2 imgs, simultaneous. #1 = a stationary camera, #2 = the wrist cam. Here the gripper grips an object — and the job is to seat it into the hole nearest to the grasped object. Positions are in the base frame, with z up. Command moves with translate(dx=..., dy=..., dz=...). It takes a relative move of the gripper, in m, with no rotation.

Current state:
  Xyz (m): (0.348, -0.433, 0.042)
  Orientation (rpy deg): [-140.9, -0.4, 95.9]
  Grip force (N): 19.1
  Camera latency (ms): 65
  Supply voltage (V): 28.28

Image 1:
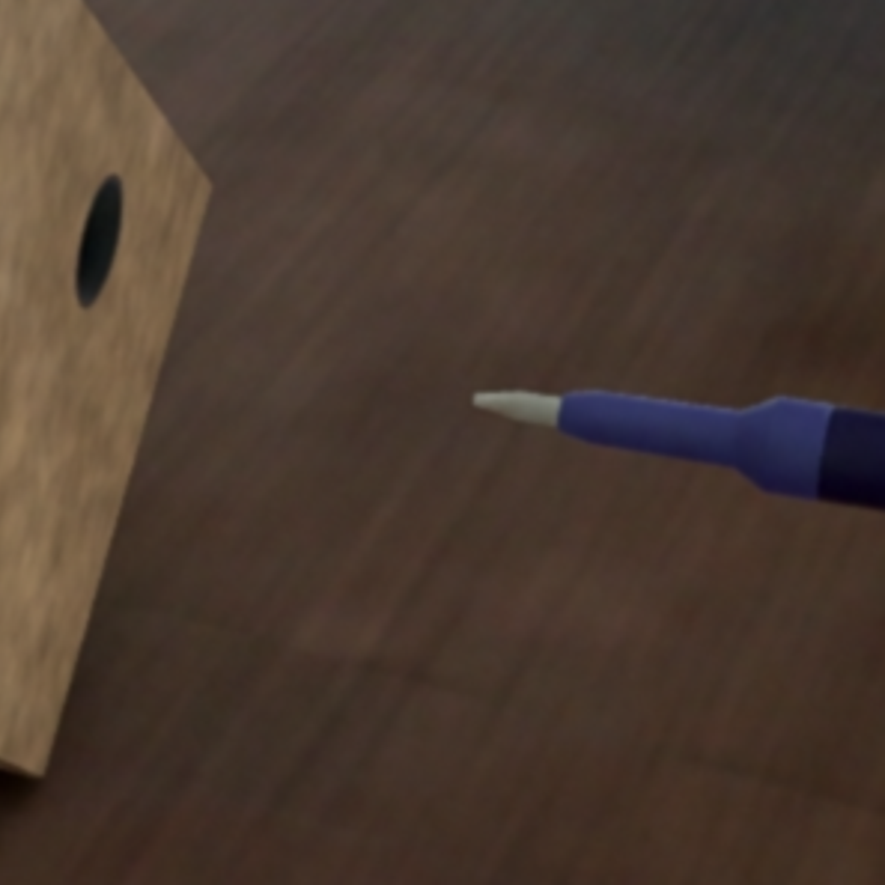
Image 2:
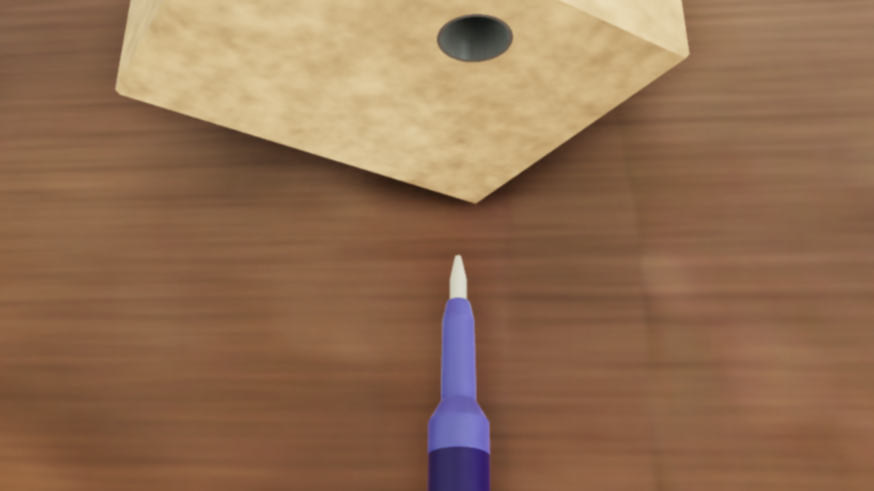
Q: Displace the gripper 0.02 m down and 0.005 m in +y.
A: translate(dx=0.000, dy=0.005, dz=-0.020)
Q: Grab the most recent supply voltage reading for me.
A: 28.28 V
